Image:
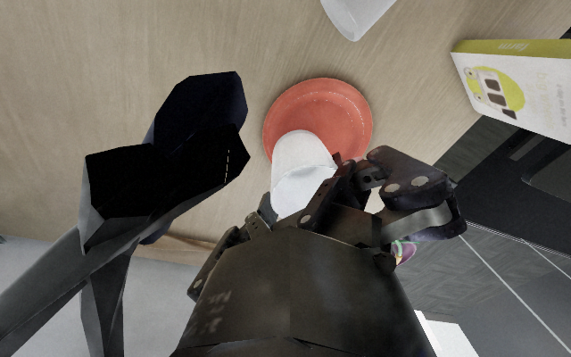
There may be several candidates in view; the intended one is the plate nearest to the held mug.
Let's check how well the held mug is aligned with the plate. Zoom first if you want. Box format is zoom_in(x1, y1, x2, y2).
zoom_in(200, 40, 400, 240)
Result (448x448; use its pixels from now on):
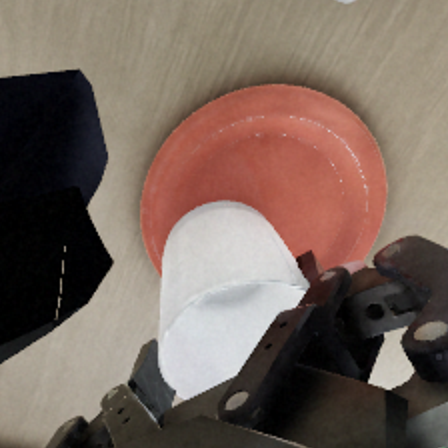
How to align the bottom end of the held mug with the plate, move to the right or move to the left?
right
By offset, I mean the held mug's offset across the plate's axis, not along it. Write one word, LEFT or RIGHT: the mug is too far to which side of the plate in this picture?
LEFT
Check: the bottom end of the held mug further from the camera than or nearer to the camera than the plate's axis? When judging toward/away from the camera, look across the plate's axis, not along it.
further
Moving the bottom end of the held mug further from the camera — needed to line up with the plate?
no
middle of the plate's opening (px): (264, 225)
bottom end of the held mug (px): (219, 254)
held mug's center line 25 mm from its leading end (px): (225, 278)
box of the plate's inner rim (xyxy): [163, 117, 366, 308]
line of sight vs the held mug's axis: 30 degrees
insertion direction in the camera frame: [-0.05, -0.58, 0.81]
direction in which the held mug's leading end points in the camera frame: [-0.07, -0.59, 0.80]
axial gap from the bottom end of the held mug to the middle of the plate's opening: 3.6 mm
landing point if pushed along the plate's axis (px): (219, 251)
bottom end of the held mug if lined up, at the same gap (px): (266, 228)
